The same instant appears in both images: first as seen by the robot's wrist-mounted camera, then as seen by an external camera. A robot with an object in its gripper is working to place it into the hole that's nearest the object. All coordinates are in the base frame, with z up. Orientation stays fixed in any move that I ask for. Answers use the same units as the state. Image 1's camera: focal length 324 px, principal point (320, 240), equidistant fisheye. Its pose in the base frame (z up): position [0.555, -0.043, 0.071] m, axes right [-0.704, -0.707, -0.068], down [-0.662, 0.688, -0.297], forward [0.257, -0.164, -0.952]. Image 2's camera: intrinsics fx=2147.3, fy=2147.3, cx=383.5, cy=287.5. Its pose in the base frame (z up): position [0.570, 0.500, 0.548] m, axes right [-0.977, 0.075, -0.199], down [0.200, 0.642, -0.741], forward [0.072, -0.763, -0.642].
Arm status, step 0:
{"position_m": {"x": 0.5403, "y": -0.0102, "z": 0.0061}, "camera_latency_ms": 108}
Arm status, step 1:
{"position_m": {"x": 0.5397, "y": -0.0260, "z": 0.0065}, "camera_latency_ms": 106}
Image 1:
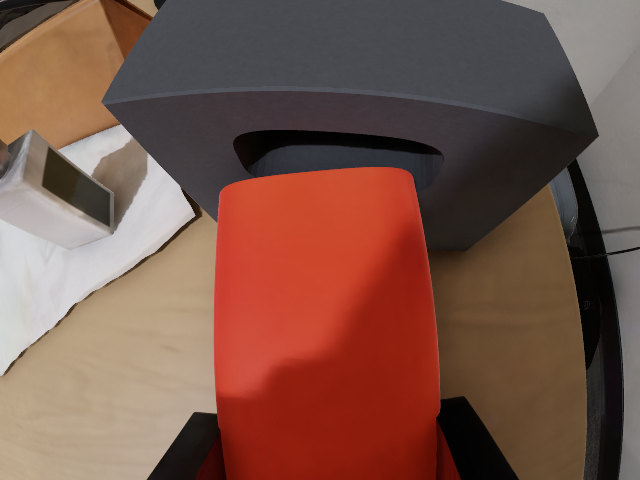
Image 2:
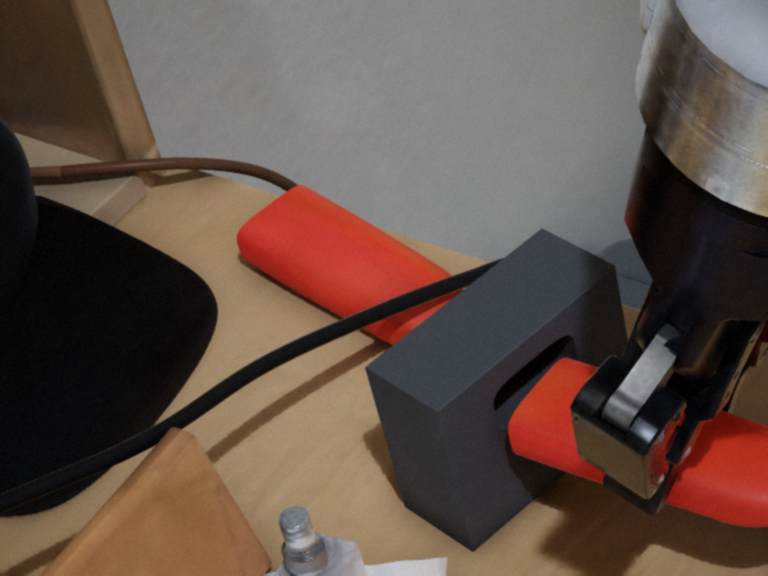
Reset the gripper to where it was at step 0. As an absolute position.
{"x": 0.5403, "y": -0.0102, "z": 0.0061}

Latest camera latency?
106 ms

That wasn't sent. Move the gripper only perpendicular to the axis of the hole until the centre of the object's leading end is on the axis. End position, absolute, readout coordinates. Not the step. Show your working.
Now at {"x": 0.5397, "y": -0.0260, "z": 0.0065}
Move by {"x": -0.0031, "y": -0.0025, "z": 0.0057}
x: 0.5397 - 0.0031 = 0.5366
y: -0.0260 - 0.0025 = -0.0285
z: 0.0065 + 0.0057 = 0.0122
Answer: {"x": 0.5366, "y": -0.0285, "z": 0.0122}
